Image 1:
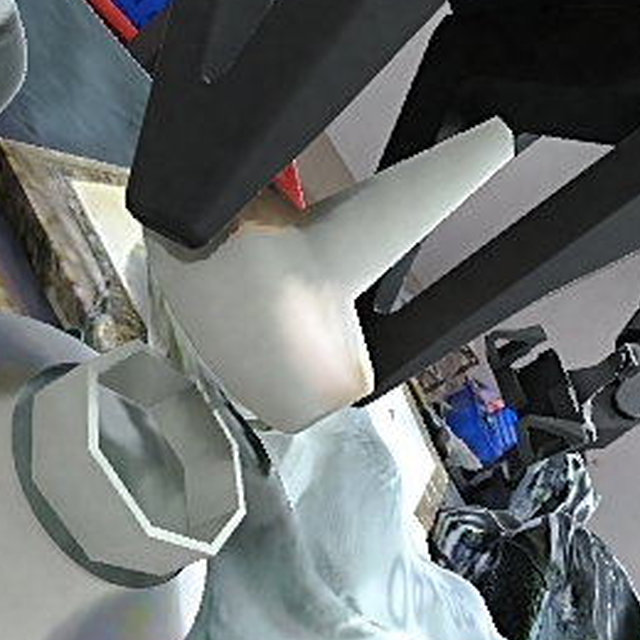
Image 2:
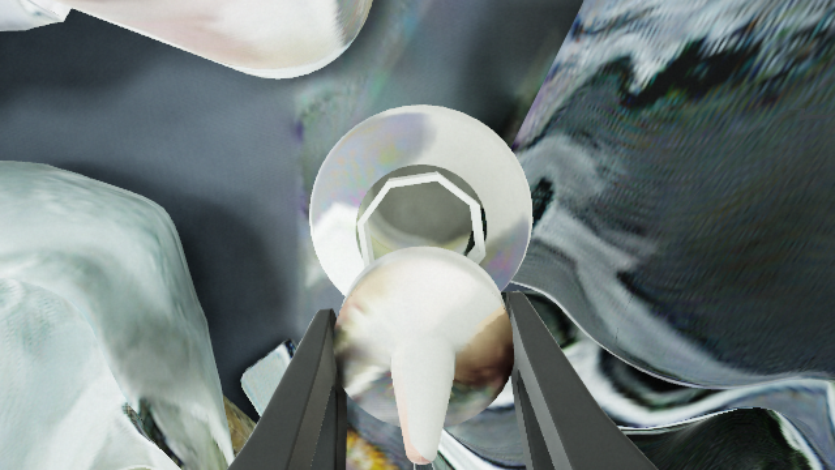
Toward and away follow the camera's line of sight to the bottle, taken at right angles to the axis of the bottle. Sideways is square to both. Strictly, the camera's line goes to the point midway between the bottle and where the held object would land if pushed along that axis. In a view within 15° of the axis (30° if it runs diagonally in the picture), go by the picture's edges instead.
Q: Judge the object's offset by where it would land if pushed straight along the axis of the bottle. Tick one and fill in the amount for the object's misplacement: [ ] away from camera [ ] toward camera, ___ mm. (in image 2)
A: Away from camera, 17.1 mm
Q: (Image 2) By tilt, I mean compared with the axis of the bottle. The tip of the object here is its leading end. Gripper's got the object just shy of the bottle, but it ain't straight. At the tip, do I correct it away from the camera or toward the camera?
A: Away
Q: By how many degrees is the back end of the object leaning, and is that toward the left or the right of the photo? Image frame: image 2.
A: 2°, toward the left.
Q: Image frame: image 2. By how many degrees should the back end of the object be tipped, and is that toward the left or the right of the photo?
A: 2°, toward the right.
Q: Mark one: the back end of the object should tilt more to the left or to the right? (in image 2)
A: right
